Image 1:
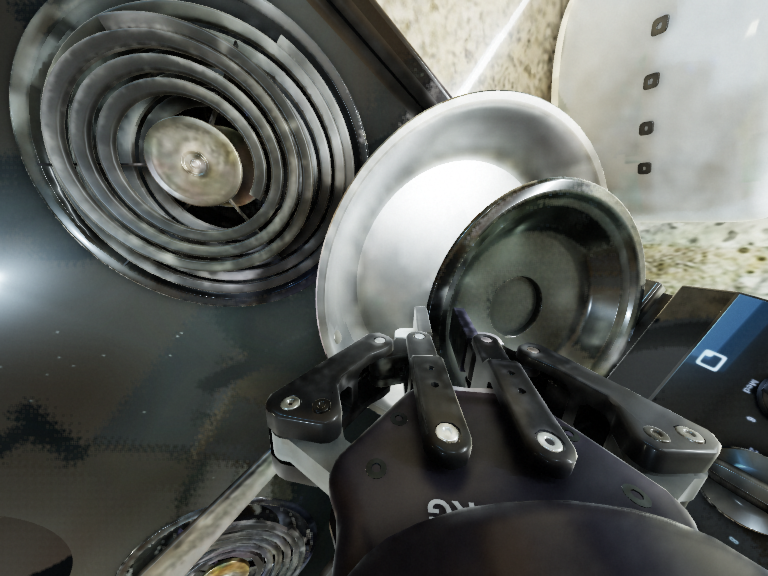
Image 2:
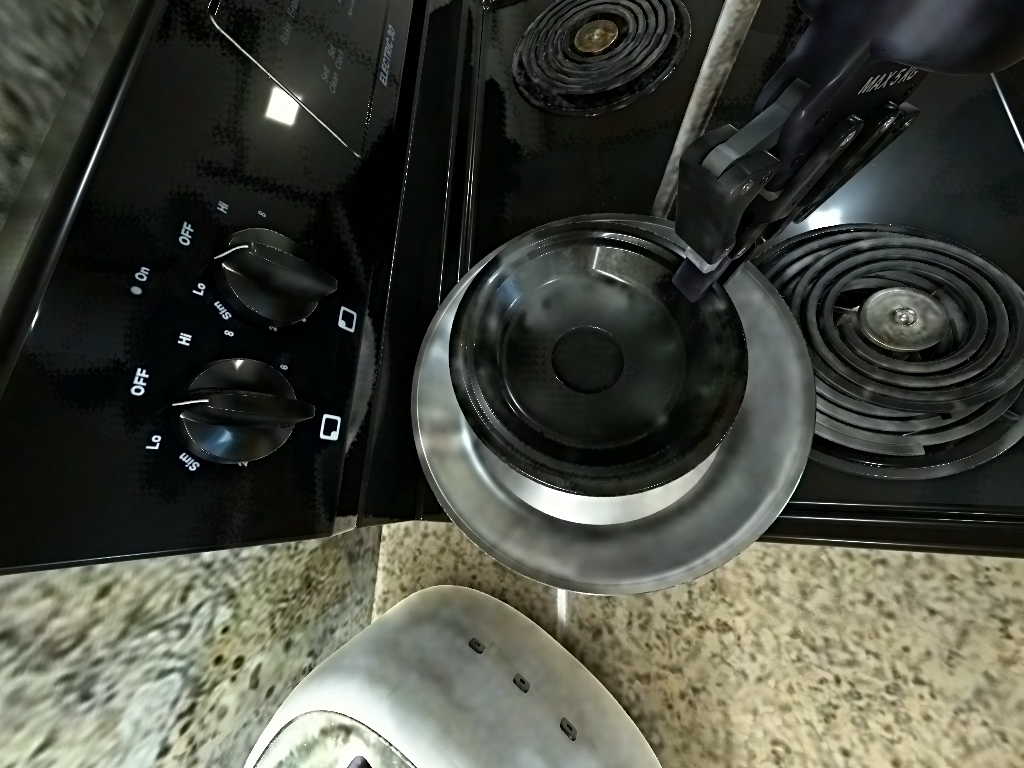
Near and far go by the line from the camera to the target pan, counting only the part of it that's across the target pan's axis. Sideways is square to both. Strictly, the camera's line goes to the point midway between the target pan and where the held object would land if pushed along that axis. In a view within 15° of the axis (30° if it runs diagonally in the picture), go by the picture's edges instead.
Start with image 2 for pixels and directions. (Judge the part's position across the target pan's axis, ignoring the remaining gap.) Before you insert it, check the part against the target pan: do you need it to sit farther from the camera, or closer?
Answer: Closer
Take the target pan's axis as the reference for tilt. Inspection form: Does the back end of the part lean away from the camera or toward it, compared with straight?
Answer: The back end leans 2.5° toward the camera.
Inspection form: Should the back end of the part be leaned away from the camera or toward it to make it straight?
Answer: The back end should be leaned 2.5° away from the camera.
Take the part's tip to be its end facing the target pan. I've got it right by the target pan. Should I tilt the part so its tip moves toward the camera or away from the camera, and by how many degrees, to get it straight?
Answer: Tip toward the camera, 2.5°
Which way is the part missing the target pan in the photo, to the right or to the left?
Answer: It's missing it to the right.
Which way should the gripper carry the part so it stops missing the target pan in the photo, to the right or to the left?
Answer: It should carry it to the left.
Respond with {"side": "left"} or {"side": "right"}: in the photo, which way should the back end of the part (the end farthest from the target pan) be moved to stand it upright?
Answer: {"side": "left"}
